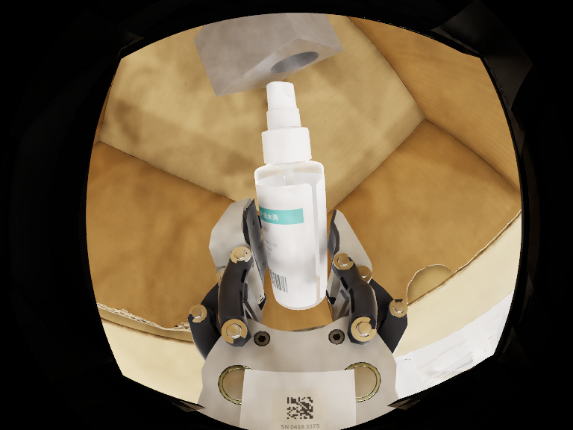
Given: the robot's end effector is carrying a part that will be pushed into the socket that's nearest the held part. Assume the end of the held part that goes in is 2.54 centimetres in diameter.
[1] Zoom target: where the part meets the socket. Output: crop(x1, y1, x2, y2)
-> crop(170, 0, 440, 270)
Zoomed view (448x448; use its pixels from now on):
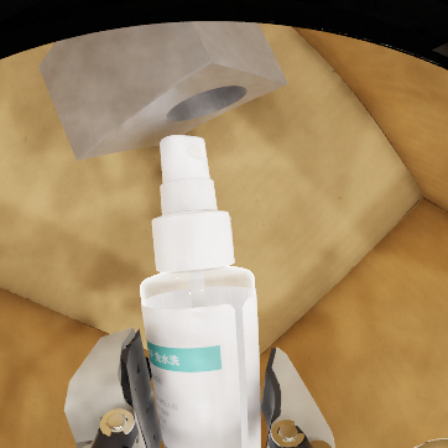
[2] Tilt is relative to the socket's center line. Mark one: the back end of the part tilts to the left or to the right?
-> left
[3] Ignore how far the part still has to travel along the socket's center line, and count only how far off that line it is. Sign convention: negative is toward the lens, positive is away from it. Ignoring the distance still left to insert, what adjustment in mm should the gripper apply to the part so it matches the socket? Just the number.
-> -6.3
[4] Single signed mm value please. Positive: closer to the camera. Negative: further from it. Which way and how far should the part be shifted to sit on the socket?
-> 6.3
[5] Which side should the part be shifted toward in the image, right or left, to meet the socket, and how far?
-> Right, 12.0 mm
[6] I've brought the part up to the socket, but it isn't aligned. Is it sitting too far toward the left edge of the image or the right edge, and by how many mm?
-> The left edge, 12.0 mm
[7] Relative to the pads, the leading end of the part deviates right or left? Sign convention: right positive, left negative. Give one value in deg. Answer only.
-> -3.0
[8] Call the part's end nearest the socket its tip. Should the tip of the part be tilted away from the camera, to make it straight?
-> No
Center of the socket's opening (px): (206, 104)
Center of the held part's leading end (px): (181, 139)
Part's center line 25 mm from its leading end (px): (189, 209)
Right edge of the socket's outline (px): (247, 91)
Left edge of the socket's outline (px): (166, 119)
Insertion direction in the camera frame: [-0.36, -0.84, -0.40]
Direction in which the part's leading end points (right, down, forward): [-0.10, -0.93, -0.34]
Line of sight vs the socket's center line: 73.7°
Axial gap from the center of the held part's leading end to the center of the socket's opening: 0.0071 m
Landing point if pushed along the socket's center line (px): (174, 121)
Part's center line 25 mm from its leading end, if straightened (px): (208, 205)
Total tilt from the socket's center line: 16.0°
